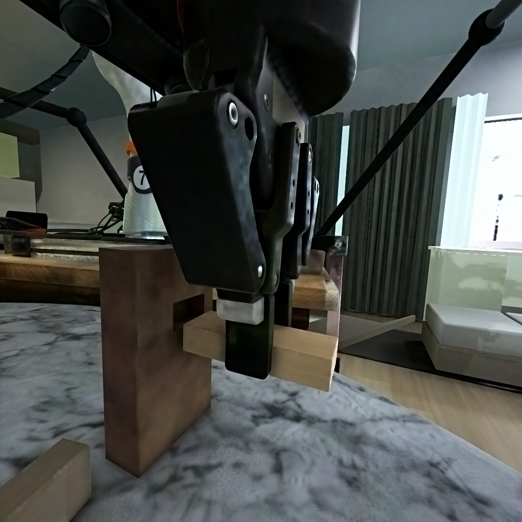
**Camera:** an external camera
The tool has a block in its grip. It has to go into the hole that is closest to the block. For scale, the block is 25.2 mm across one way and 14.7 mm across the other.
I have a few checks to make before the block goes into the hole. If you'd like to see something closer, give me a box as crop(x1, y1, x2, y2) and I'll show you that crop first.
crop(110, 190, 360, 440)
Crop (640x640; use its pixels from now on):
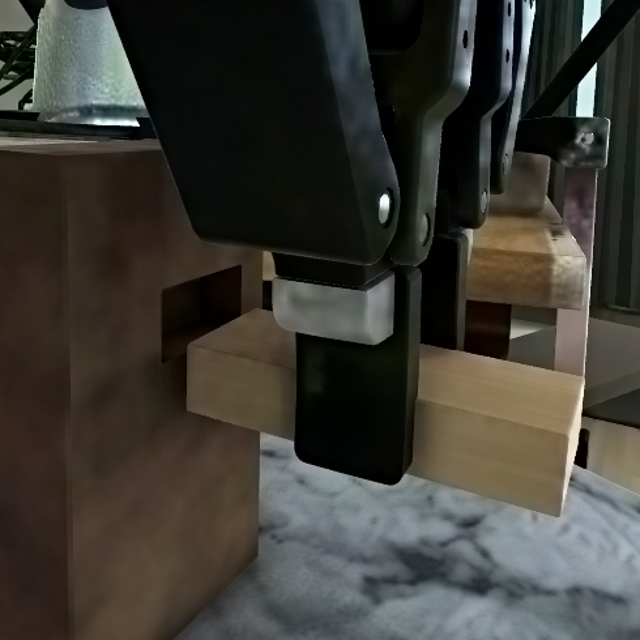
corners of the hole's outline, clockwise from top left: (161, 289), (241, 263), (240, 327), (161, 364)
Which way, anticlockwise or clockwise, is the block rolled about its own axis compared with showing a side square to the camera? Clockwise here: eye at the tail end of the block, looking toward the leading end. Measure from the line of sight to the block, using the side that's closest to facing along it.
anticlockwise
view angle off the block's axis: 58°
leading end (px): (222, 355)
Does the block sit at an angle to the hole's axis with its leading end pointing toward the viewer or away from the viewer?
toward
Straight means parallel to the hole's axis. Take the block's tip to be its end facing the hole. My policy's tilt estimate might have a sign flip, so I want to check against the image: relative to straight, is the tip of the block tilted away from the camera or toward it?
The tip is tilted toward the camera.
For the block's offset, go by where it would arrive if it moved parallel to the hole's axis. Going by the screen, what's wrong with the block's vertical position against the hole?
It's low
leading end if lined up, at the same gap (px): (224, 314)
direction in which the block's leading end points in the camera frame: [-0.92, -0.11, 0.37]
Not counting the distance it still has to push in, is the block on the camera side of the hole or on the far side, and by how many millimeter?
On the far side, 3.5 mm.
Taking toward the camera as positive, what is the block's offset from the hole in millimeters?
-3.5 mm
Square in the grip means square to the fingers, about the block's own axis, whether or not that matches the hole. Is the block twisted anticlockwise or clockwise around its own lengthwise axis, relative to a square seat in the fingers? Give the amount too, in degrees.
anticlockwise, 1°
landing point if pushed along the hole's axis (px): (203, 350)
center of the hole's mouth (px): (204, 310)
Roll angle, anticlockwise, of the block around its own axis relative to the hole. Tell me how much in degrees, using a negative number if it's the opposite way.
1
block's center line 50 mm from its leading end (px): (439, 408)
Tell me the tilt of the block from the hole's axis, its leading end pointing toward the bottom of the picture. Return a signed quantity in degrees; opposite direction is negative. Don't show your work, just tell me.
0
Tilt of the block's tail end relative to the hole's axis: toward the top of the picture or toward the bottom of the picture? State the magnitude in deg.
0°
